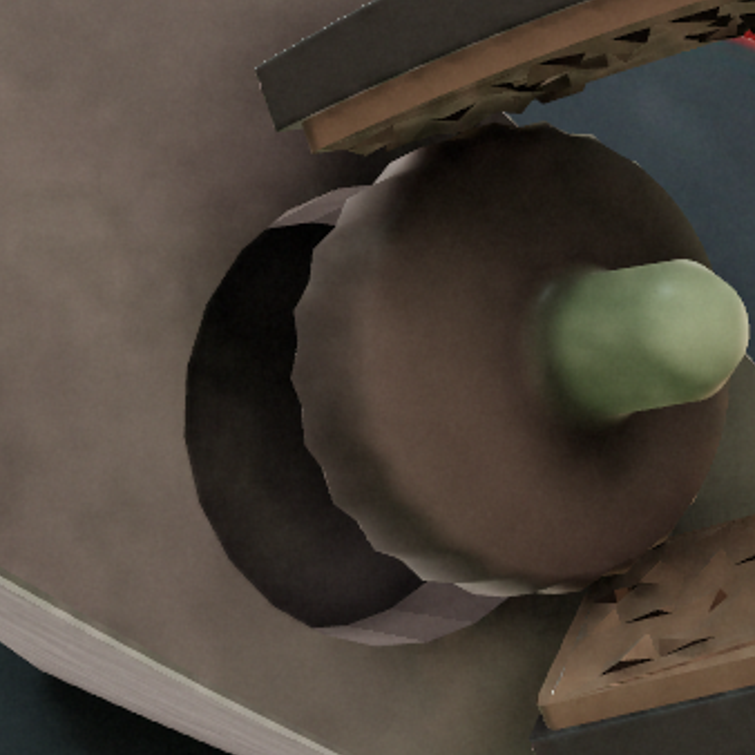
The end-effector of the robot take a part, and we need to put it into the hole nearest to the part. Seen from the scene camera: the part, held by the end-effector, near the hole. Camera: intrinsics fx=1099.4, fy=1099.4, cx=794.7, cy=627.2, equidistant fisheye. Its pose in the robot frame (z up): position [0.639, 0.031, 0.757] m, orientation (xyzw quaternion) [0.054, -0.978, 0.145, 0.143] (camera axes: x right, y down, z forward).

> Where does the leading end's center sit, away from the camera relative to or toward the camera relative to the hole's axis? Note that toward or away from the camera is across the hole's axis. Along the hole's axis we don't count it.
away

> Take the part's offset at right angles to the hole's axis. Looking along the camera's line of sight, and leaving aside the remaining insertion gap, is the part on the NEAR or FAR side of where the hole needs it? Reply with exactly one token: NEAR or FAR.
FAR

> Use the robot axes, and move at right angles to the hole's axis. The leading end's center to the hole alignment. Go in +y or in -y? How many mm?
5 mm +y

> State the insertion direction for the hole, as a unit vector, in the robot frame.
[0.57, -0.23, -0.79]

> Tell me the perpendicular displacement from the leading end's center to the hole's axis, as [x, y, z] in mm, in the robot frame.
[3.9, 5.2, 1.3]

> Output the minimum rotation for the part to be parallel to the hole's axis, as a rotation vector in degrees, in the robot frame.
[-1, 0, 0]

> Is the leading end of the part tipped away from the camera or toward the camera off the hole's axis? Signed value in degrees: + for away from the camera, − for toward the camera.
0
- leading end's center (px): (493, 365)
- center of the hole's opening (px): (404, 411)
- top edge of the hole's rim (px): (377, 182)
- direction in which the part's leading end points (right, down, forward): [-0.76, -0.07, 0.64]
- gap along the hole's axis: 4 mm
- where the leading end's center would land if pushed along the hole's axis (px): (464, 370)
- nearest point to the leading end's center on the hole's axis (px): (432, 408)
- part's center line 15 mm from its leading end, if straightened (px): (617, 345)
